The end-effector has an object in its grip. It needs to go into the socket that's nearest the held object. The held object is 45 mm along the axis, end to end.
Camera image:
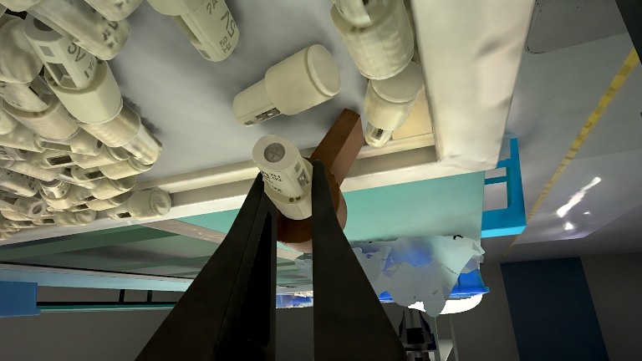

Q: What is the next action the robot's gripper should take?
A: Tilt the object's rear end 4° to the left, pivoting on its leading end. Shift the object 5 mm to the left and 3 mm toward the top of the picture. Then guide it straight in.

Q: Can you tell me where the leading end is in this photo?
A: (299, 198)

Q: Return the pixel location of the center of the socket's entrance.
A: (295, 198)

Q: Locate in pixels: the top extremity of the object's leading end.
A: (299, 177)

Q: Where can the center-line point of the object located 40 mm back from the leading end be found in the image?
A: (278, 159)

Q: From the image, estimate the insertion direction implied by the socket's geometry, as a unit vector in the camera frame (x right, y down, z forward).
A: [0.18, 0.32, 0.93]

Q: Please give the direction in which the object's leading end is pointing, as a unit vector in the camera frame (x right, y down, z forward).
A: [0.11, 0.36, 0.93]

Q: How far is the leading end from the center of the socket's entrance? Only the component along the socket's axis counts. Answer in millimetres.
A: 11 mm

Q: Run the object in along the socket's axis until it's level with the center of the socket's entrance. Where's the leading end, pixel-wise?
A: (304, 205)

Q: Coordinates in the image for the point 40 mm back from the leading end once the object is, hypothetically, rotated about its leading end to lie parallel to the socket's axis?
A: (269, 163)

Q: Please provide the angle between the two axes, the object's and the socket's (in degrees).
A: 4°
